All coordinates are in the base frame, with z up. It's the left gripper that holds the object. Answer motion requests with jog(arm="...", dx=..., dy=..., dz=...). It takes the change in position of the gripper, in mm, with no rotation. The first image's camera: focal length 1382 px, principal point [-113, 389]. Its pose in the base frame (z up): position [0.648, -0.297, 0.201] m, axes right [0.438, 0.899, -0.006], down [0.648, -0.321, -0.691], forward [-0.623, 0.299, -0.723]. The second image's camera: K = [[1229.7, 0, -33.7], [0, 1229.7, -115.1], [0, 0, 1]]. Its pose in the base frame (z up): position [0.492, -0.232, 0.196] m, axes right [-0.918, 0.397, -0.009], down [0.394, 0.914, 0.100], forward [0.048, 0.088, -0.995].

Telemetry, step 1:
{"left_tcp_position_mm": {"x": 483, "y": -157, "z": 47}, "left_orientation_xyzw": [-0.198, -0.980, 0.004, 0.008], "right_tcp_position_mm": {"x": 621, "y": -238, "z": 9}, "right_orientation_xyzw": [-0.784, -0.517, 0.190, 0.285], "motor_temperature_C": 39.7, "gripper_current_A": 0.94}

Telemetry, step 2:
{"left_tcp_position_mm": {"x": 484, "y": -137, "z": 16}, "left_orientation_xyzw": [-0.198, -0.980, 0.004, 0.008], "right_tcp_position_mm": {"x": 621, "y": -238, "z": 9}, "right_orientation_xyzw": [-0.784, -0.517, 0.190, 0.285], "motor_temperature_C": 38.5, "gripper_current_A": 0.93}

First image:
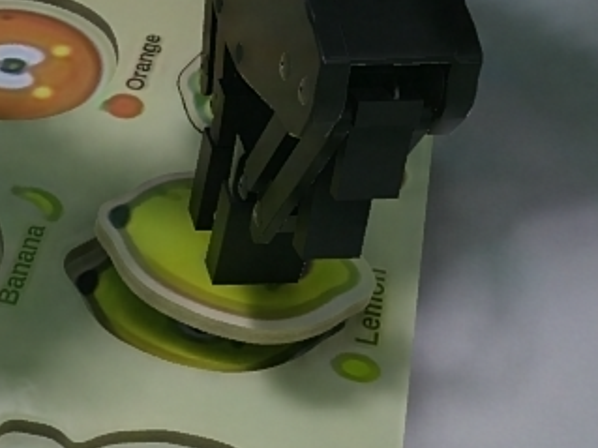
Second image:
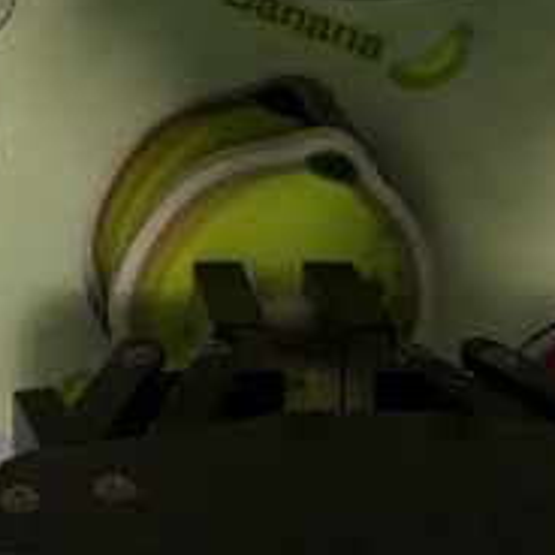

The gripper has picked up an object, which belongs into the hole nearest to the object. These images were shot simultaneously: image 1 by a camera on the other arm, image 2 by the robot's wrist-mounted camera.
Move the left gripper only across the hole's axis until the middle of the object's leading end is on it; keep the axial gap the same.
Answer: jog(arm="left", dx=0, dy=-6, dz=0)

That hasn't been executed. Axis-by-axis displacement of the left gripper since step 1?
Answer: {"x": 1, "y": 20, "z": -31}
